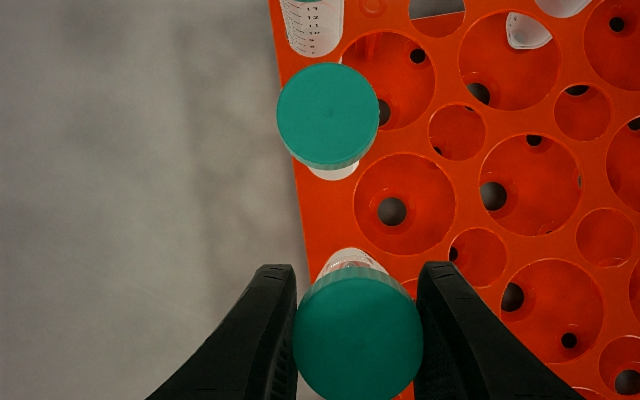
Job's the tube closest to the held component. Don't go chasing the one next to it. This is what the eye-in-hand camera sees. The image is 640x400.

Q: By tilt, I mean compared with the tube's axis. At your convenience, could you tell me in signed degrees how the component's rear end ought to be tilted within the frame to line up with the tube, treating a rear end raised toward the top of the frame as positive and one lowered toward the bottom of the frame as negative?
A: +7°

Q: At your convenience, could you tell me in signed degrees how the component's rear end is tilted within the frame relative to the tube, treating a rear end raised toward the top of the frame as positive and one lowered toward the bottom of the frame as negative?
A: -7°

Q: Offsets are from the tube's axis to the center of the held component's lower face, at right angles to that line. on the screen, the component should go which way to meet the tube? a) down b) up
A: b
